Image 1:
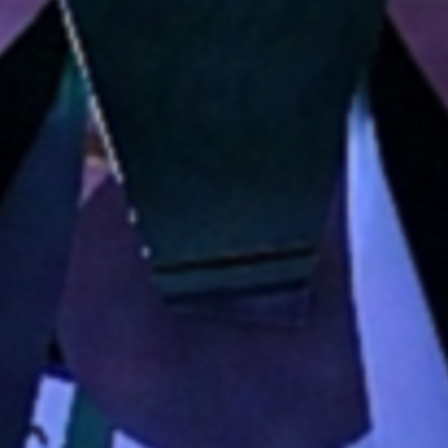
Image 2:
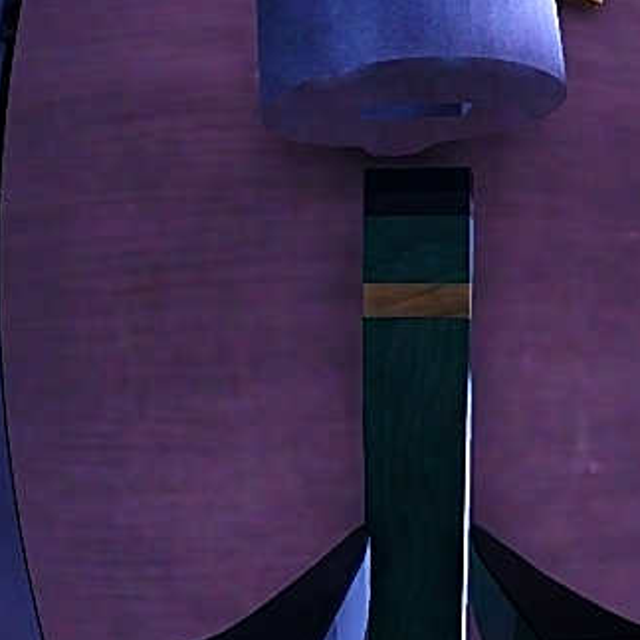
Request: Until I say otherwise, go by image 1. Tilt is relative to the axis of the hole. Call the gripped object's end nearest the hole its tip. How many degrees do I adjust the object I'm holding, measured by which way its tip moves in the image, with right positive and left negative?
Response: 6°
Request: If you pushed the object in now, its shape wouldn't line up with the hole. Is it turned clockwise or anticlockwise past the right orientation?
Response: It's turned anticlockwise past it.
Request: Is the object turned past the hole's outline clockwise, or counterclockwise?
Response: counterclockwise
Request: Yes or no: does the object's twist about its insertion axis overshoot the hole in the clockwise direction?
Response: No
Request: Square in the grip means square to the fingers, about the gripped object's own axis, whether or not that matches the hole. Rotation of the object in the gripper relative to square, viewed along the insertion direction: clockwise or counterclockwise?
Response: Counterclockwise
